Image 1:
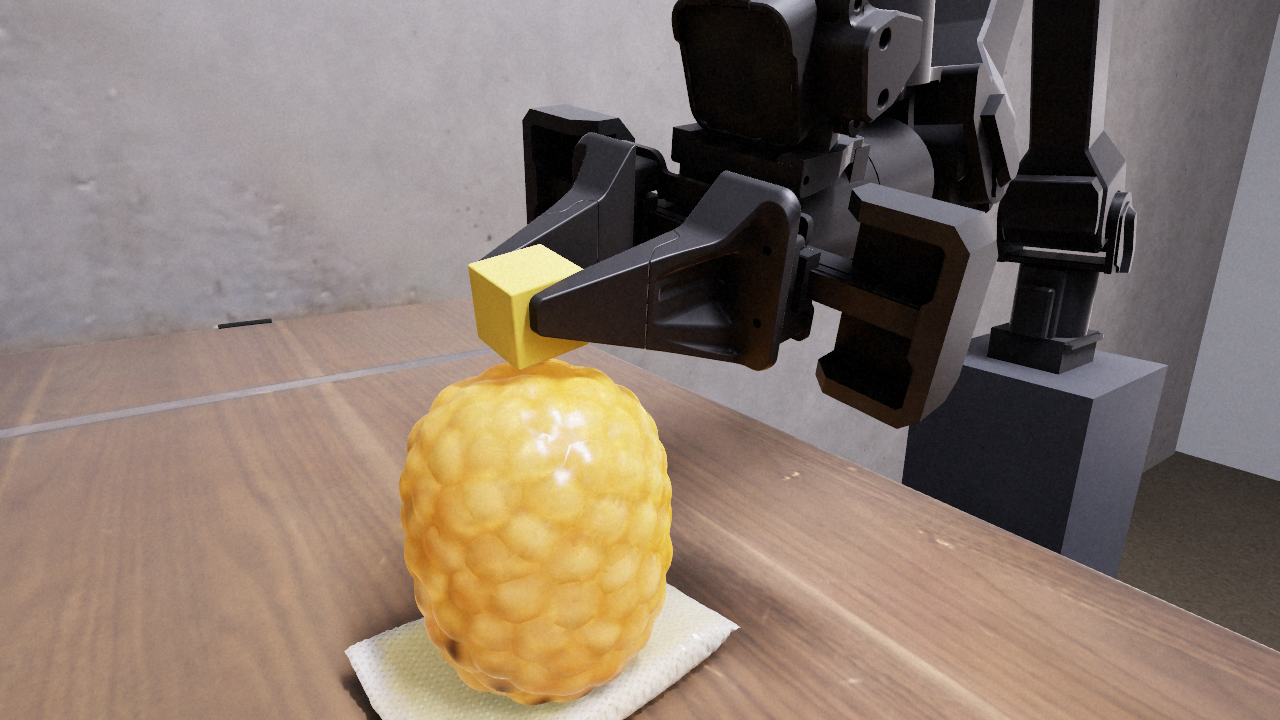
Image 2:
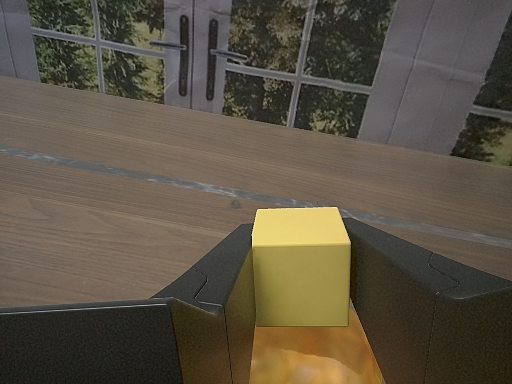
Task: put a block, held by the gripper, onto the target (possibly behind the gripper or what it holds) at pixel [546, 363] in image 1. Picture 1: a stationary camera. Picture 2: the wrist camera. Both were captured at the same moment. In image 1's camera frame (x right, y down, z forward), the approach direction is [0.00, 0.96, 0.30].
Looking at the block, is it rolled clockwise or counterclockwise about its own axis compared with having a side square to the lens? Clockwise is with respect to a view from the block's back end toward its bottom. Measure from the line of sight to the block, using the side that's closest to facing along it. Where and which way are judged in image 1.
counterclockwise
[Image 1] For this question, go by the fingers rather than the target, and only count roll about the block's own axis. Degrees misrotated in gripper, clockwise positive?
+5°
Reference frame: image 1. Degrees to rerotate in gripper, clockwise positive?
-5°
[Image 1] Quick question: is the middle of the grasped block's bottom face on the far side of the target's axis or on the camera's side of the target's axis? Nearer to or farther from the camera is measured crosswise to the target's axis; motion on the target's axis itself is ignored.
far side
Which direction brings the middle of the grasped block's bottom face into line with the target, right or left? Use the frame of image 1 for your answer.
right
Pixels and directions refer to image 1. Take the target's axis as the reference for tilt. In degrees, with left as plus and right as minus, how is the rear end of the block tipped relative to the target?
+2°
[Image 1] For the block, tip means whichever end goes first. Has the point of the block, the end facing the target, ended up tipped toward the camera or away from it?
Away from it
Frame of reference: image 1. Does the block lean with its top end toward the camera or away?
toward
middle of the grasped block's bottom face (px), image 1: (533, 341)
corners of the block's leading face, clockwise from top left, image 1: (477, 337), (546, 313), (589, 344), (518, 372)
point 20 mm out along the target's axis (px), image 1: (543, 299)
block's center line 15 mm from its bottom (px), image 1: (529, 296)
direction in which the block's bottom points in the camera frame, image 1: [0.00, 0.84, 0.54]
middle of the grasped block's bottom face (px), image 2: (300, 300)
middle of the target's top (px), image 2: (285, 322)
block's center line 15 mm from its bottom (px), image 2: (298, 254)
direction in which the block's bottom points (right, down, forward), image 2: [0.06, 0.95, 0.31]
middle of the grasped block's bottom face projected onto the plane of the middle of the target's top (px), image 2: (295, 317)
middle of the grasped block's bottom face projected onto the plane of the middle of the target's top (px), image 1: (534, 362)
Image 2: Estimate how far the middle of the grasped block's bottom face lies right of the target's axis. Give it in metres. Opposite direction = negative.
0.0025
